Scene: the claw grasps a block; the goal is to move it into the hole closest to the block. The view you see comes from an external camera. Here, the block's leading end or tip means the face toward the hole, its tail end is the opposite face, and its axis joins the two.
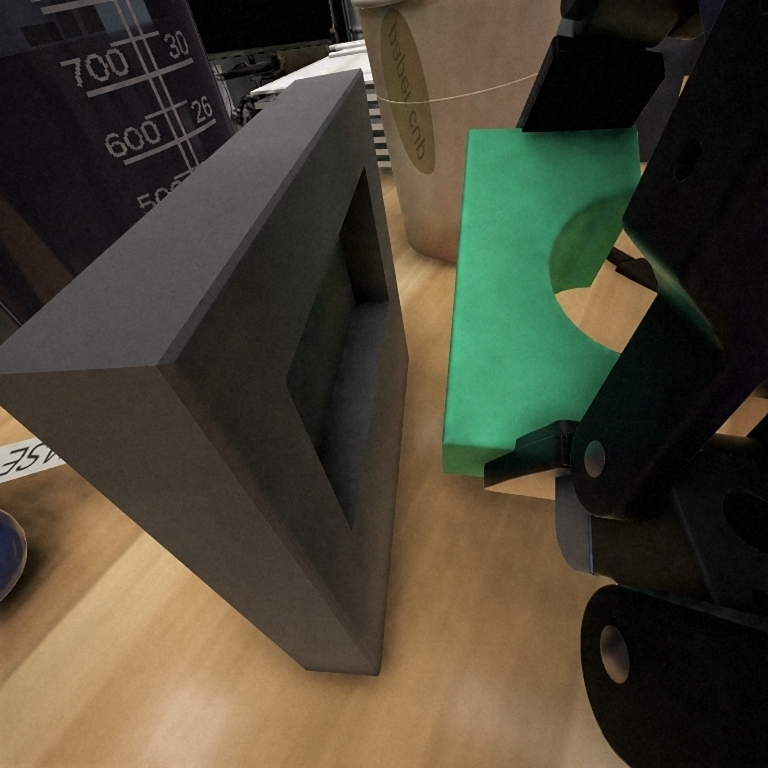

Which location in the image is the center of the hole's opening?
x=359, y=323
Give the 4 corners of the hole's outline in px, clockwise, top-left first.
x=364, y=164, x=389, y=300, x=352, y=532, x=284, y=381
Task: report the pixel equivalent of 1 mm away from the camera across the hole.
1.0
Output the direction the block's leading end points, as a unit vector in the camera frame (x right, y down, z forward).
[-0.98, -0.07, 0.17]
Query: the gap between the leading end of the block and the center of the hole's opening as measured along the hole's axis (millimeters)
21 mm
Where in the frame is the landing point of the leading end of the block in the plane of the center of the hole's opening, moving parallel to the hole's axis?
x=369, y=315
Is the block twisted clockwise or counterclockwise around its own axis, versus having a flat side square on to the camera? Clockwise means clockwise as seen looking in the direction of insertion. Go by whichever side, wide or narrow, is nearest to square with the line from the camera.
clockwise
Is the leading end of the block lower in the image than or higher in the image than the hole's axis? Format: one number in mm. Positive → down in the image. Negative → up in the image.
-2
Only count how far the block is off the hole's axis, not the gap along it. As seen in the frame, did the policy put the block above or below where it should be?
Above
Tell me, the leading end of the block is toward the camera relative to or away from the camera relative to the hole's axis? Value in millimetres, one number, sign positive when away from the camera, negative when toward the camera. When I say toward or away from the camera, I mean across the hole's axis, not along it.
+11
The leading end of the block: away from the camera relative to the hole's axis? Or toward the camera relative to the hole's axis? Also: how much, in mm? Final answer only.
away, 11 mm
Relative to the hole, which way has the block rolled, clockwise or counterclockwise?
counterclockwise
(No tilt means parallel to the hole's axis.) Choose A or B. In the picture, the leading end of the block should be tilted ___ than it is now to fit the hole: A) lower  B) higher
A
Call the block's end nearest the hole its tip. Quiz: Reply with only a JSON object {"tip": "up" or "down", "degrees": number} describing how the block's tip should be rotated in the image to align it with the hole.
{"tip": "down", "degrees": 7}
